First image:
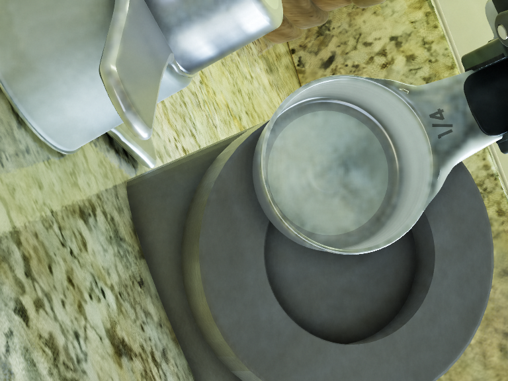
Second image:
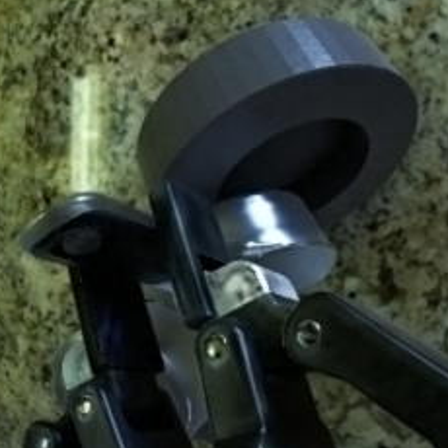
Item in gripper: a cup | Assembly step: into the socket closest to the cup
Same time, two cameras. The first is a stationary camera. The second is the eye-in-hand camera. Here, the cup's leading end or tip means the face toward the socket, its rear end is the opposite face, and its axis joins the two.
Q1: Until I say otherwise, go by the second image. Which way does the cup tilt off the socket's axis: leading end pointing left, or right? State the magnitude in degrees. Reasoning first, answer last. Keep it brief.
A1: Leading end at x=236, y=229
10 mm back along its center line: x=245, y=251
If it were straight, that would be at x=245, y=251
The difference has a component of 0.5 px left
At about 2.73 px/mm, that's 0.5 / 2.73 = 0.2 mm
Its rear end leans asin(0.2 / 10) = 1° that way, so its leading end points right
Answer: right, 1°
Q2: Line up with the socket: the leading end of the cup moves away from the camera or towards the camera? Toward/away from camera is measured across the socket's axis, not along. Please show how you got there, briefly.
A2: The second image: leading end at x=236, y=229, socket at x=296, y=179
The first image: leading end at x=327, y=172, socket at x=350, y=253
Let g be the gap along the axis, d the offset away from the second image's camera, and s the offset to the right in the second image
s ≈ -28.3 mm
In the second image it looks 6.2 mm out along the axis: 0.86 g + 0.51 d + 0.04 s = 6.2
In the first image it looks -2.9 mm out along the axis: 0.34 g - 0.94 d - 0.06 s = -2.9
Solving: g = 4.6 mm, d = 6.6 mm
Answer: towards
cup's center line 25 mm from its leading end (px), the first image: x=348, y=164
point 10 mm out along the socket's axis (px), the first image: x=360, y=251
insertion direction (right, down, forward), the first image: [-0.28, 0.09, 0.96]
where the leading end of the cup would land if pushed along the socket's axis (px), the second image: x=232, y=219
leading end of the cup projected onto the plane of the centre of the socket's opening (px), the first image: x=323, y=174
